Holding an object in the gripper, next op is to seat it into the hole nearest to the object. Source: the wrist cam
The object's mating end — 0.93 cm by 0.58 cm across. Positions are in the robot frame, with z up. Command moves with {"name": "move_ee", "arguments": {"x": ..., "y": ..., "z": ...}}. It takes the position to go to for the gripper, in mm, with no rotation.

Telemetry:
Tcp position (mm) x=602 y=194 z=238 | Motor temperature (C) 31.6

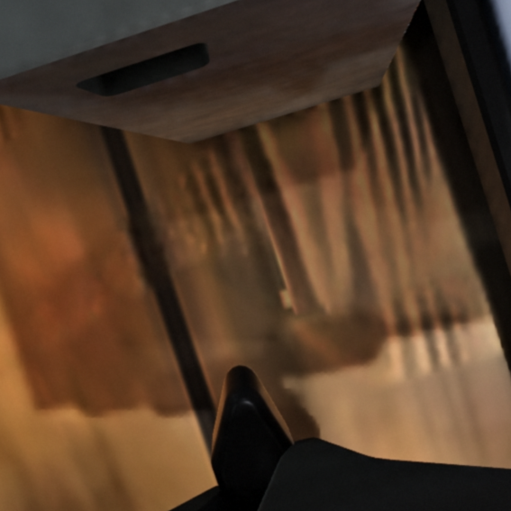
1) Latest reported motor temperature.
31.6 C
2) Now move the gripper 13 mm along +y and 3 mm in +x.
{"name": "move_ee", "arguments": {"x": 605, "y": 207, "z": 238}}
